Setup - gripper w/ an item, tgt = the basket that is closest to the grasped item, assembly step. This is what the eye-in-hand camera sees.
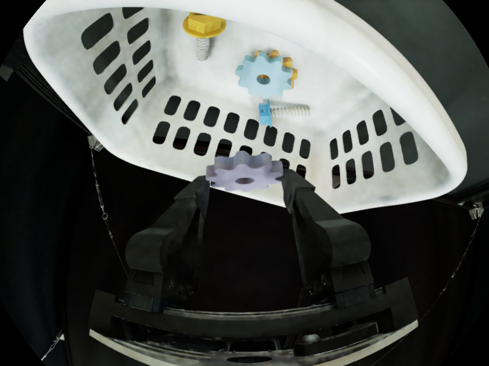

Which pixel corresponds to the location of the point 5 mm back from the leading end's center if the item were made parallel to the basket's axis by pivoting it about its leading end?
(242, 175)
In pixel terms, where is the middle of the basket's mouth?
(248, 149)
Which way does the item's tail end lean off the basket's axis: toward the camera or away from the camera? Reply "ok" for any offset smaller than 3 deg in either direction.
toward
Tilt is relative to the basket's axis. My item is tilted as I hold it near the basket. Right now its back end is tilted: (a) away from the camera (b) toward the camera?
b
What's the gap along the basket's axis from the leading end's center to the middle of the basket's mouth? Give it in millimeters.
10 mm
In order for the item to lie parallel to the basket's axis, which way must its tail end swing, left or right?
left
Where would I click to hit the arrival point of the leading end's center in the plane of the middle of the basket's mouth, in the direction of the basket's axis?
(247, 156)
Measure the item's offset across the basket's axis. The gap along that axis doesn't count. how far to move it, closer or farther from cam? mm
closer, 11 mm
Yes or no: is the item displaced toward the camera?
No
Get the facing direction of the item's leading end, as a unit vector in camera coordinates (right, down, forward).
[-0.04, -0.94, 0.33]
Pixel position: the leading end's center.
(244, 169)
